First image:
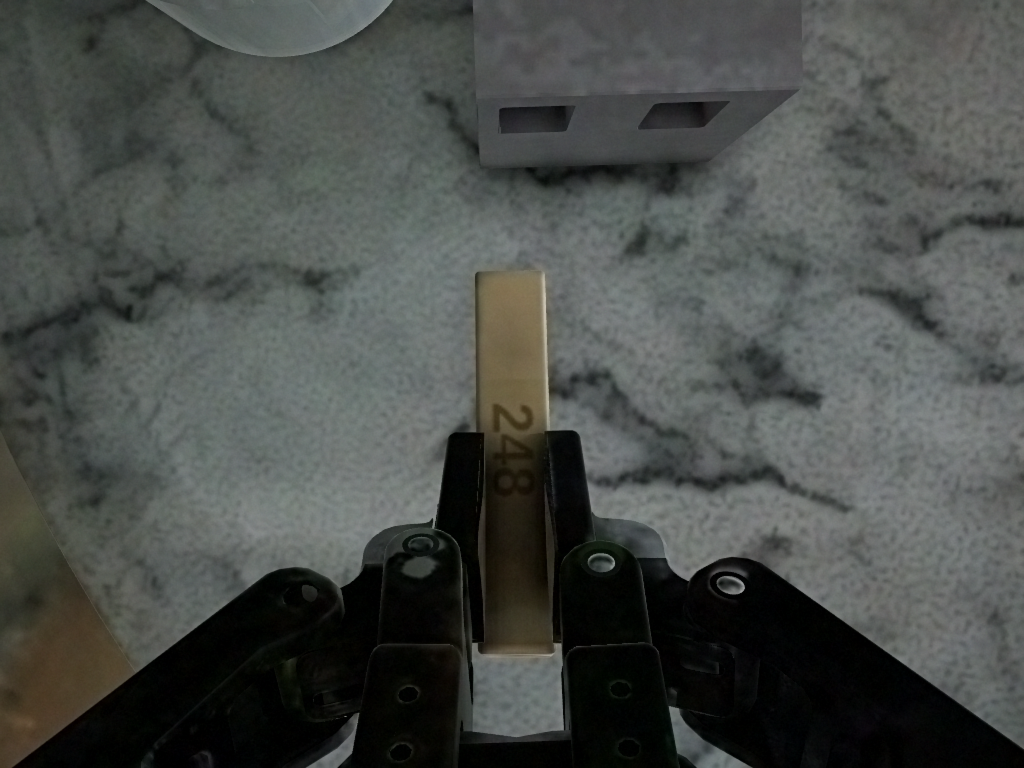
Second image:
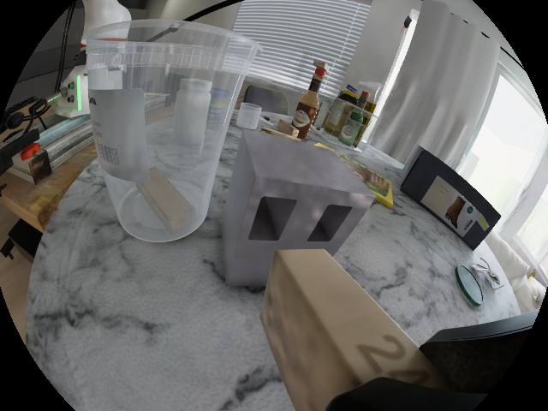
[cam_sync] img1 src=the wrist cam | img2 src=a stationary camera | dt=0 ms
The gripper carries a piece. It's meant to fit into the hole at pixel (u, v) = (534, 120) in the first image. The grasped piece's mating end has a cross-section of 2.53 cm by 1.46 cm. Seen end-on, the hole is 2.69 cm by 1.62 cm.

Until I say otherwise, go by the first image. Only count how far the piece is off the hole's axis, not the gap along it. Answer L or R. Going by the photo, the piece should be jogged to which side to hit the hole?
R
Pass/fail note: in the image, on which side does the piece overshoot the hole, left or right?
Left
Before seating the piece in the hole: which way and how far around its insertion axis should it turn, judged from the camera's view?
clockwise 2°
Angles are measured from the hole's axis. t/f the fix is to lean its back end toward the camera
false
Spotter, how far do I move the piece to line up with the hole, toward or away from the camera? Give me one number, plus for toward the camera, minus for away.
-12.3 mm
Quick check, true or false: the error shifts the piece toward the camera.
True
